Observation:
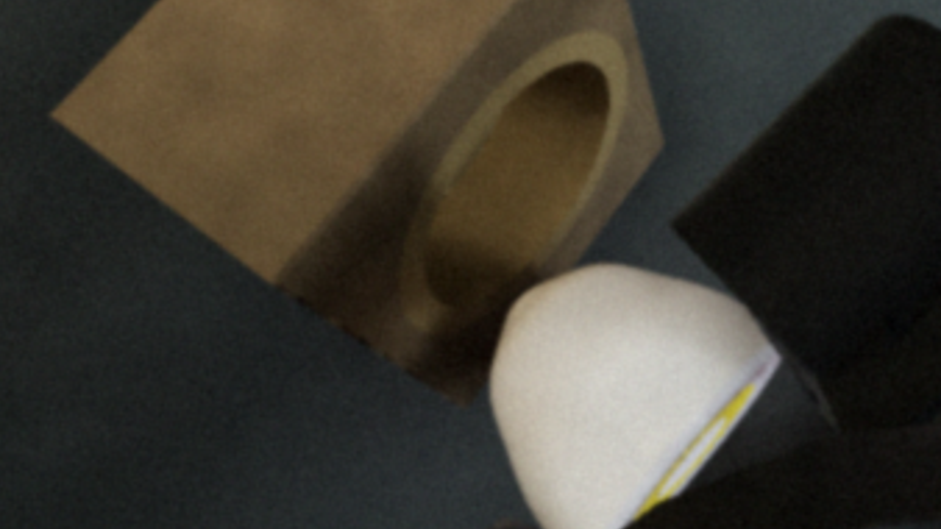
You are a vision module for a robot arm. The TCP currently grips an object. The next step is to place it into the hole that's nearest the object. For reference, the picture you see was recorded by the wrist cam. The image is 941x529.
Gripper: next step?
Tilt the object's tail end 7° up in the image and 3° towards the camera, pivoting on its leading end. Move the object 13.4 mm up in the image. Then slide it straight in.
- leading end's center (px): (519, 301)
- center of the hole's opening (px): (524, 187)
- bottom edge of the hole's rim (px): (442, 305)
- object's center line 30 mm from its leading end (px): (684, 450)
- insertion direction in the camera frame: [-0.81, -0.50, 0.32]
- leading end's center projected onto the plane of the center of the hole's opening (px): (468, 265)
